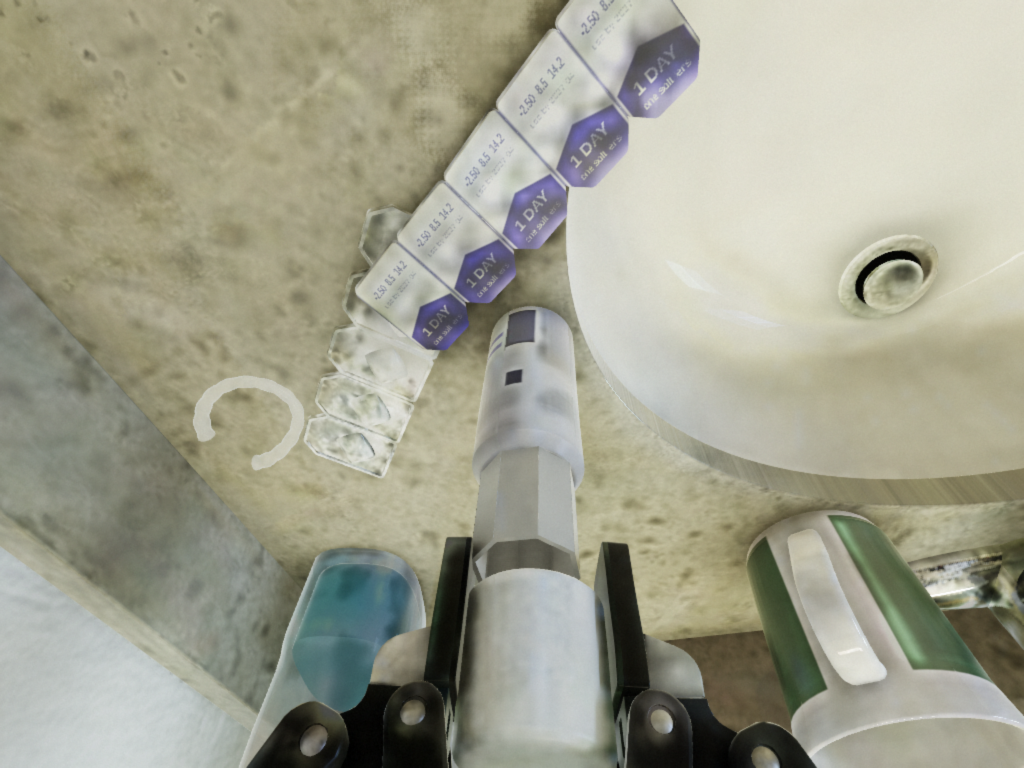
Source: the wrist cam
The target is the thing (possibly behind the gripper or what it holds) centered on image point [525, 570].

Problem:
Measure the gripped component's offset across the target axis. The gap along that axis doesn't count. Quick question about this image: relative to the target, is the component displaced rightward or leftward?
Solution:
It's displaced rightward.
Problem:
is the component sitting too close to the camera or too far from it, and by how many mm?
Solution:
too far from the camera, 3.5 mm
